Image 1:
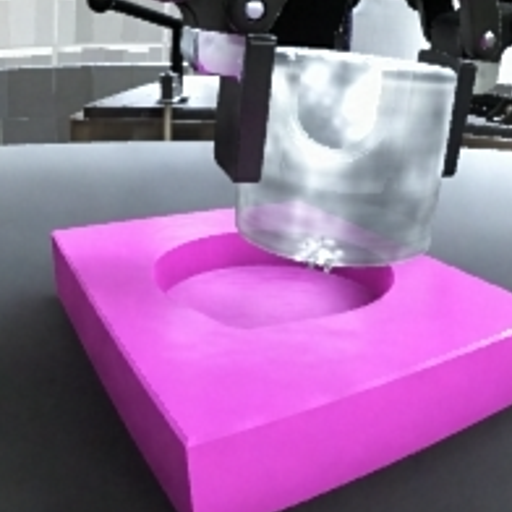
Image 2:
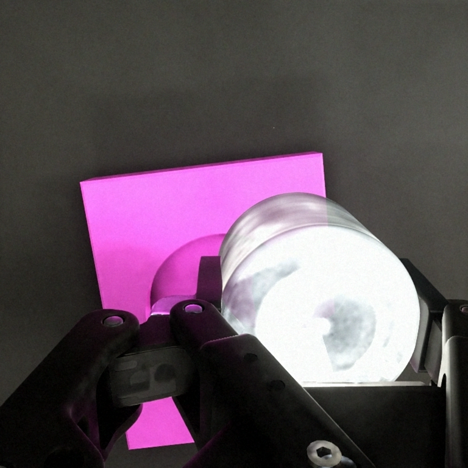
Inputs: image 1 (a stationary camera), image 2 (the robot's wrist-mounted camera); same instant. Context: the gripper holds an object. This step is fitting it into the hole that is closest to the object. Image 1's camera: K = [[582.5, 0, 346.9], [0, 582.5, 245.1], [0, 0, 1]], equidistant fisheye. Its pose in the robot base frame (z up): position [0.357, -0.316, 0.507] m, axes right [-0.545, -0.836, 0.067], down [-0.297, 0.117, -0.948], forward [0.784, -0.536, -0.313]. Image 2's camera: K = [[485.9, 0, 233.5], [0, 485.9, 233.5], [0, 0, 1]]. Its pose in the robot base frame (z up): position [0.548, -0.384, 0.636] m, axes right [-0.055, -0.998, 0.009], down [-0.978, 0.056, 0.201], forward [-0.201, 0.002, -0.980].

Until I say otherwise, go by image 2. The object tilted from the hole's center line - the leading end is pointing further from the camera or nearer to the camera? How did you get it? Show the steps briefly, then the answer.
Leading end at (289, 273)
50 mm back along its center line: (314, 333)
If it were straight, that would be at (311, 323)
The difference has a component of 10.7 px further from the camera
At about 3.33 px/mm, that's 10.7 / 3.33 = 3.2 mm
Its tail end leans asin(3.2 / 50) = 4° that way, so its leading end points nearer to the camera
Answer: Nearer
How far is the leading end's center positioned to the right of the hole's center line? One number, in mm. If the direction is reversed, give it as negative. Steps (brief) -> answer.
Leading end at (289, 273), hole at (219, 315)
Gap along the axis ≈ 2.9 mm
Pushed straight in, it lands at (288, 271)
Its miss has a component of 74.6 px to the right
Scale that way ≈ 2.56 px/mm
Offset = 74.6 / 2.56 = 29.1 mm
Answer: 29.1
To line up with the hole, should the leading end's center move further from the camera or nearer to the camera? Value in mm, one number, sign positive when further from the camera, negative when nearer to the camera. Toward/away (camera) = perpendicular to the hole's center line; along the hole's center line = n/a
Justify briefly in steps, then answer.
Image 2: leading end at (289, 273), hole at (219, 315)
Image 1: leading end at (331, 229), hole at (270, 270)
Let g be the gap along the axis, d the offset away from image 2's camera, and s the offset to the right in image 2
s ≈ 29.2 mm
In image 2 it looks -17.0 mm out along the axis: 0.36 g + 0.91 d - 0.19 s = -17.0
In image 1 it looks 12.4 mm out along the axis: 0.93 g - 0.3 d + 0.19 s = 12.4
Solving: g = 2.9 mm, d = -13.7 mm
Answer: 13.7
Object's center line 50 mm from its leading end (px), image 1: (351, 58)
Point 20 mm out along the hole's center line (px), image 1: (273, 191)
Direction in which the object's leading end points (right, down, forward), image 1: [-0.12, 0.93, 0.35]
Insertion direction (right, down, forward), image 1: [-0.07, 0.95, 0.31]
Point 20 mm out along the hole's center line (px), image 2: (218, 335)
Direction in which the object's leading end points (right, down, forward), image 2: [-0.03, -0.26, 0.96]
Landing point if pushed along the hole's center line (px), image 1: (330, 238)
